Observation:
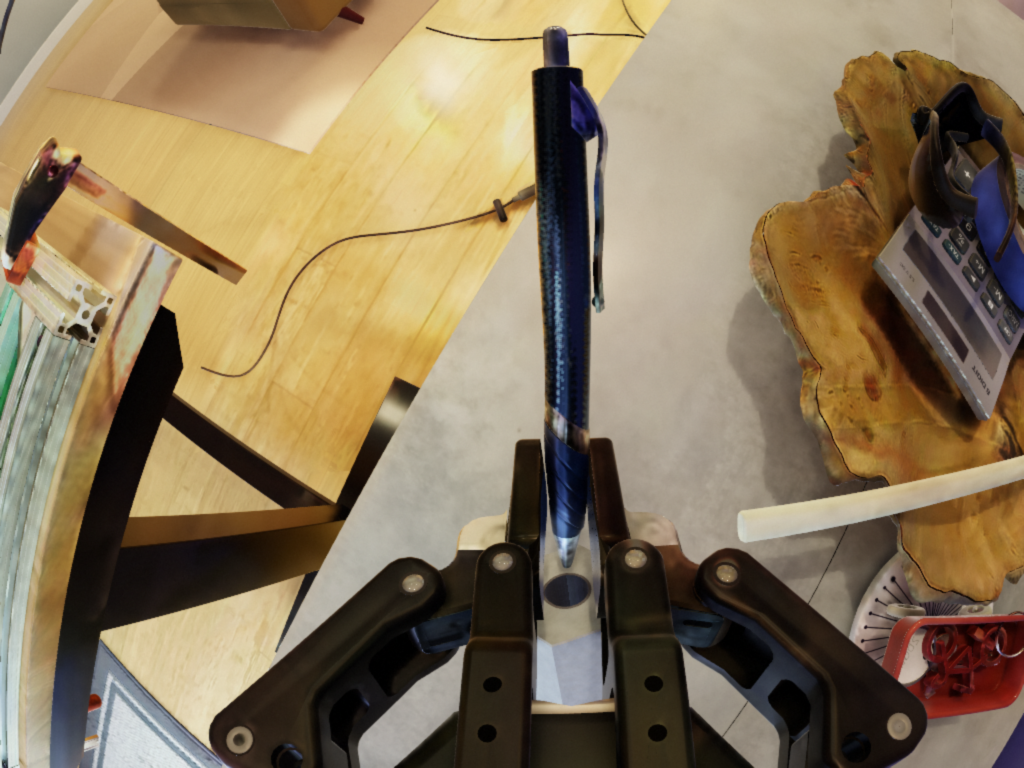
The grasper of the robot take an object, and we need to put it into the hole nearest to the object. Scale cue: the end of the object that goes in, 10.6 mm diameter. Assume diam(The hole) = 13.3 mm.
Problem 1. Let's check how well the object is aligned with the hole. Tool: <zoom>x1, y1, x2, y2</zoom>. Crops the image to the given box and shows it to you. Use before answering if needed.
<zoom>430, 490, 620, 680</zoom>
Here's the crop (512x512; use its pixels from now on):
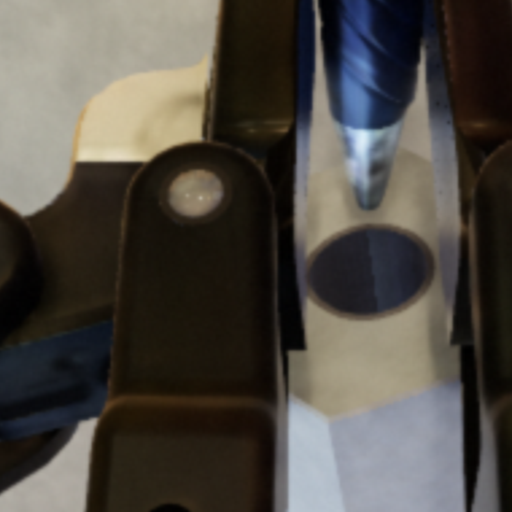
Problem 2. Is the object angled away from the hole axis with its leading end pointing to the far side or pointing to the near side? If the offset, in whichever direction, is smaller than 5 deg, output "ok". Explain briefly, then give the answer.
Leading end at (368, 201)
20 mm back along its center line: (370, 68)
If it were straight, that would be at (350, 69)
The difference has a component of 1.9 px to the near side
At about 5.83 px/mm, that's 1.9 / 5.83 = 0.3 mm
Its back end leans asin(0.3 / 20) = 1° that way, so its leading end points to the far side
So: ok
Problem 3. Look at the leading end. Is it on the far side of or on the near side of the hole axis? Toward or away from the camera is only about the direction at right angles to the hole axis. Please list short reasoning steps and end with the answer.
Leading end at (368, 201), hole at (368, 270)
Gap along the axis ≈ 4.2 mm
Pushed straight in, it lands at (372, 226)
Its miss has a component of 42.8 px to the far side
Scale that way ≈ 6.15 px/mm
Offset = 42.8 / 6.15 = 7.0 mm
So: Far side
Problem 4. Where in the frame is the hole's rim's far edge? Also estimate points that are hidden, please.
(362, 229)
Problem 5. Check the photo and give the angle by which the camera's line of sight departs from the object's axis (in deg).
45 deg
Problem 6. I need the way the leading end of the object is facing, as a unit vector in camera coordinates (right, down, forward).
[0.05, 0.91, 0.41]
